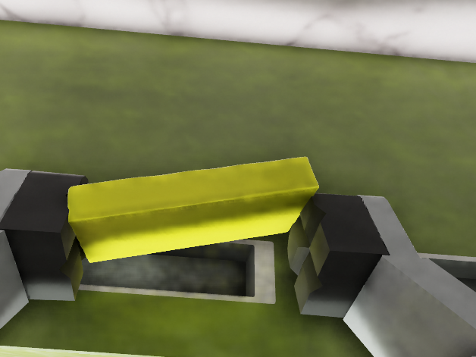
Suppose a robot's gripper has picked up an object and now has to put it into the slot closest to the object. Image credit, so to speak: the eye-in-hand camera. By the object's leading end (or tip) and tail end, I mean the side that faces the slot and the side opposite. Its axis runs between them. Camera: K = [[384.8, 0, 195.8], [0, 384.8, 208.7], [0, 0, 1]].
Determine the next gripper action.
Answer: Twist the object 14.5° clockwise, as seen from its tail end. Shift the object 8.9 mm left and 2.9 mm closer to the camera. Then guide it straight in.
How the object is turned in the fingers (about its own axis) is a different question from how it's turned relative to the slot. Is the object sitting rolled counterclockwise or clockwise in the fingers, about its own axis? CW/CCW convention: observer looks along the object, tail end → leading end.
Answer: Counterclockwise
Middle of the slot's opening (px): [150, 262]
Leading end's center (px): [190, 232]
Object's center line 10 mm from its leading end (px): [193, 211]
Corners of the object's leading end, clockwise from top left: [86, 232], [279, 204], [288, 232], [88, 263]
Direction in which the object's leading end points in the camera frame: [-0.07, 0.46, 0.88]
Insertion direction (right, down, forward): [-0.06, 0.47, 0.88]
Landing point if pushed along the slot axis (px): [188, 250]
